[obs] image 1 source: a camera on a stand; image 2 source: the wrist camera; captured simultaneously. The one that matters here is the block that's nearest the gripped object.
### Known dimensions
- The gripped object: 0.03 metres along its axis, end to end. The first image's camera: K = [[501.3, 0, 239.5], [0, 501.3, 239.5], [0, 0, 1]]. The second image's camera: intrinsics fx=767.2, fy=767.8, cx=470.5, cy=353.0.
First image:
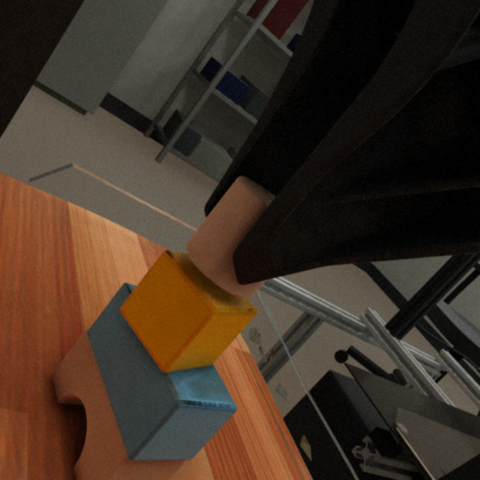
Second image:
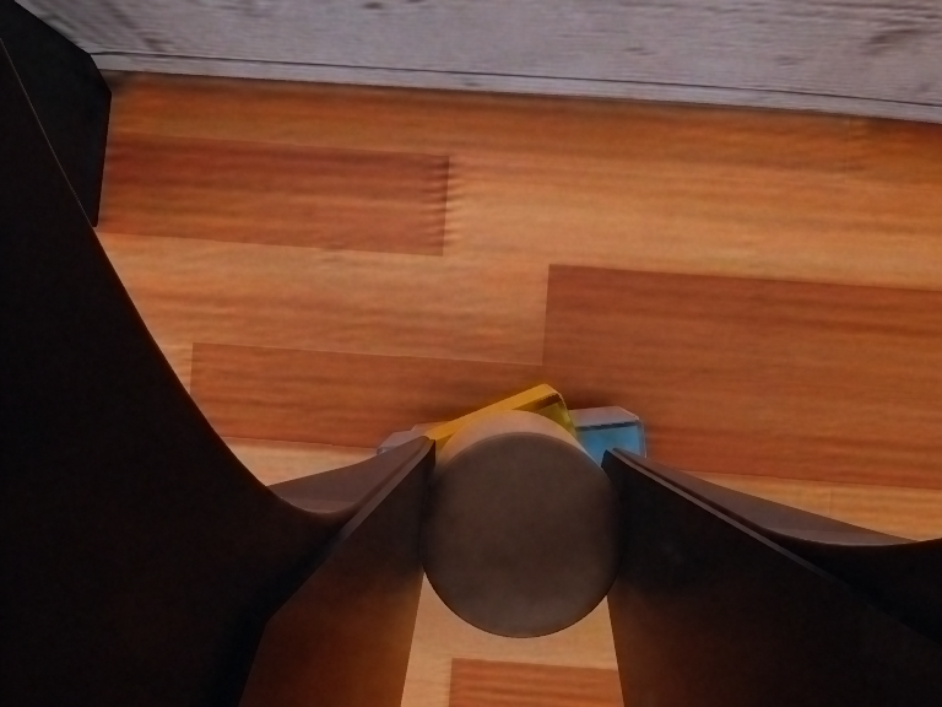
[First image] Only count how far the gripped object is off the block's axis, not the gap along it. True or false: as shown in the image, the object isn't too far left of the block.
False
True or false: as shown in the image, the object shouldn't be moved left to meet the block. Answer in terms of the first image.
True
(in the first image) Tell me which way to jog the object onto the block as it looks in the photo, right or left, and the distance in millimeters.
Right, 0.8 millimeters
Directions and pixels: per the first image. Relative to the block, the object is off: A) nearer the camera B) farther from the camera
A
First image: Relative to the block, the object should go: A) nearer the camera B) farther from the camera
B
